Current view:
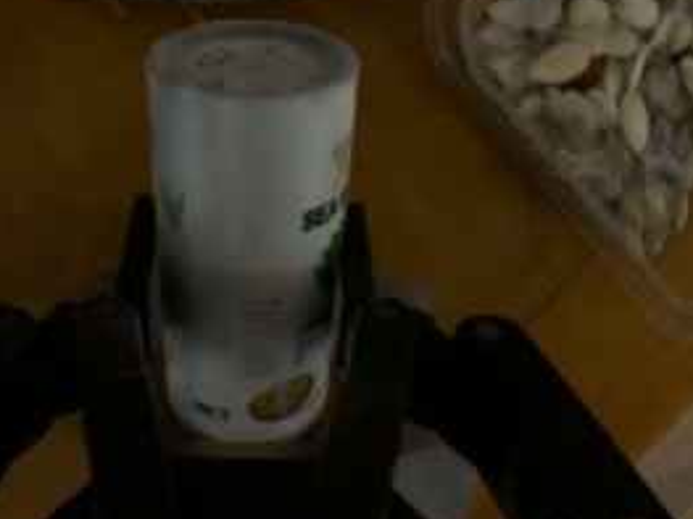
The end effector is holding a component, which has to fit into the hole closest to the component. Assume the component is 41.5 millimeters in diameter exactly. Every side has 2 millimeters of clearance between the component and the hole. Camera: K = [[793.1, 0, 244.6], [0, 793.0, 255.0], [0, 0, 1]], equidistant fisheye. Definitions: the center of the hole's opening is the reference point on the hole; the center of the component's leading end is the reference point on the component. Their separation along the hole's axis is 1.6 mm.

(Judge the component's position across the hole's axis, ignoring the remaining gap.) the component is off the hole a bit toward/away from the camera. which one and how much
toward, 5 mm
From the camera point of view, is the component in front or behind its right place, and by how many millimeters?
In front, 5 mm
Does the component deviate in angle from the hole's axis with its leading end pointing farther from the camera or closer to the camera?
farther
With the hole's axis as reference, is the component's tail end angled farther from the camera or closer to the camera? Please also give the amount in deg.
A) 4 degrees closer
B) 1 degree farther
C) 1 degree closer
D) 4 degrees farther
A
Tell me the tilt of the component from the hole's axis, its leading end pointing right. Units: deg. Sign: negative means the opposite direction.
0
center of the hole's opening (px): [249, 380]
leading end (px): [247, 389]
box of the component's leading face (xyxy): [167, 335, 327, 450]
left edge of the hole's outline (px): [164, 379]
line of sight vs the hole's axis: 49 degrees
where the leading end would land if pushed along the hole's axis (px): [247, 393]
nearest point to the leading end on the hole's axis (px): [249, 376]
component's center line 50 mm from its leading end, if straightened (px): [249, 220]
